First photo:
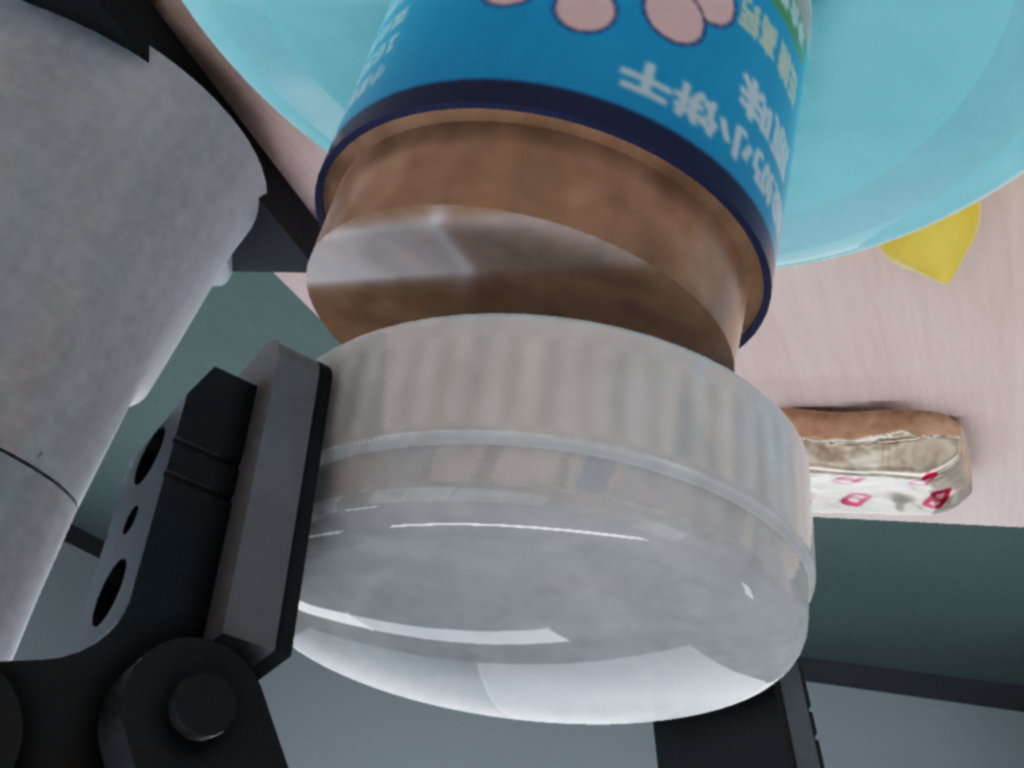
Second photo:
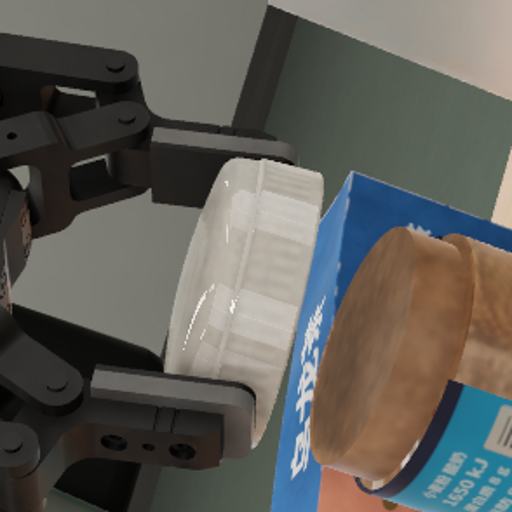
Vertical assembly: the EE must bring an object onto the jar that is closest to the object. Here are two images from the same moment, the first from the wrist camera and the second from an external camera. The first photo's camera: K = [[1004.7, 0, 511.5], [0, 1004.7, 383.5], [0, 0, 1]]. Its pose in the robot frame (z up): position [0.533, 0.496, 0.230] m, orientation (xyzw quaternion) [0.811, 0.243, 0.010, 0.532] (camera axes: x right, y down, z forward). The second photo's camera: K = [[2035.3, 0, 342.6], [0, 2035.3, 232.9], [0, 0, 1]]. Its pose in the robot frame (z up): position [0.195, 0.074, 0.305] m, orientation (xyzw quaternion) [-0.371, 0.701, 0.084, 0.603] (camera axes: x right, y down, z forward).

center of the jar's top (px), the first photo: (515, 343)
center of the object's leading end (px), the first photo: (537, 473)
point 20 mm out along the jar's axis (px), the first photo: (479, 469)
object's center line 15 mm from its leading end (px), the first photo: (526, 577)
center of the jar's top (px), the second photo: (360, 344)
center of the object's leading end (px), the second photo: (287, 310)
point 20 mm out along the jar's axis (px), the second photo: (286, 318)
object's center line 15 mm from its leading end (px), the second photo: (228, 296)
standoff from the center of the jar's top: 18.5 mm
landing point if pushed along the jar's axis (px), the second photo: (355, 334)
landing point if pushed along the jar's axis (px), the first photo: (568, 355)
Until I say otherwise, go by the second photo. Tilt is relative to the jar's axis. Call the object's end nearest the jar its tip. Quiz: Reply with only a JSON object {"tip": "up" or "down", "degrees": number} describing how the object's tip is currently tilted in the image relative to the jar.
{"tip": "up", "degrees": 5.3}
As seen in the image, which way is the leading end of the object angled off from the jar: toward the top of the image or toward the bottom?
top
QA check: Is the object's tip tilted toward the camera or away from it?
The tip is tilted 9.1° toward the camera.
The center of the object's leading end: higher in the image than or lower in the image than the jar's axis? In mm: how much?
2.0 mm higher
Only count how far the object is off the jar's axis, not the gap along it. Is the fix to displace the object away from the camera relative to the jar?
No
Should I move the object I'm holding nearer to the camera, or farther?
I should move it nearer.
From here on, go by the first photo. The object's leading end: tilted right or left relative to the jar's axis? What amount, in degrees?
6.7° left
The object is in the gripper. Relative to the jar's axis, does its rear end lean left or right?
right
